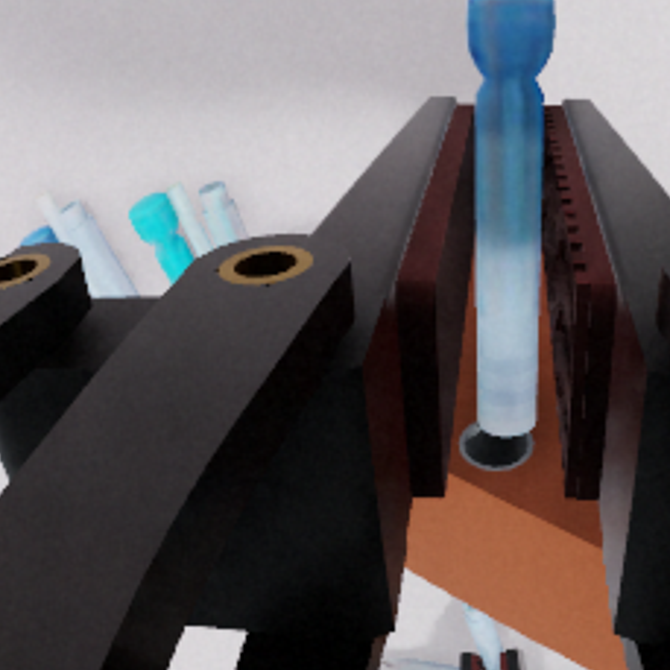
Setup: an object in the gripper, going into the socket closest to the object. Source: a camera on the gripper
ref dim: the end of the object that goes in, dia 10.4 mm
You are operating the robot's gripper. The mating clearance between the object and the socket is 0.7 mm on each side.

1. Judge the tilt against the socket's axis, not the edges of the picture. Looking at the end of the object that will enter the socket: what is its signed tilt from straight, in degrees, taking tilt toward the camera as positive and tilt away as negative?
12°

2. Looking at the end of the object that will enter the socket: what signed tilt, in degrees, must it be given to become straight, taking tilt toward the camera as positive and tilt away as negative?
-12°

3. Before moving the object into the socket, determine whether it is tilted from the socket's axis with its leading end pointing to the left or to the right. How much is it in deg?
0°

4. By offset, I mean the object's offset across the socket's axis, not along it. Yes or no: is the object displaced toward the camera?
No

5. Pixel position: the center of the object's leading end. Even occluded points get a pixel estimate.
(506, 421)

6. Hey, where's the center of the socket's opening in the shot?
(496, 443)

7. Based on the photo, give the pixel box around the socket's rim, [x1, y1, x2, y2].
[464, 421, 528, 466]

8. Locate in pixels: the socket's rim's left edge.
(463, 443)

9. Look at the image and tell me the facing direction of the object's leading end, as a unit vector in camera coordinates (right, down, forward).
[-0.01, 0.90, 0.44]

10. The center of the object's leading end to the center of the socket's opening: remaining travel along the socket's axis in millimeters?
2.2 mm

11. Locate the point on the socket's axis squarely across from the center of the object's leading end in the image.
(496, 434)

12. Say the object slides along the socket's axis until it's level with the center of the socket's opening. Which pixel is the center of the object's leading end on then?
(506, 429)

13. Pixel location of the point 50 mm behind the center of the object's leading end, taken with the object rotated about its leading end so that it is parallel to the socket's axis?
(511, 171)
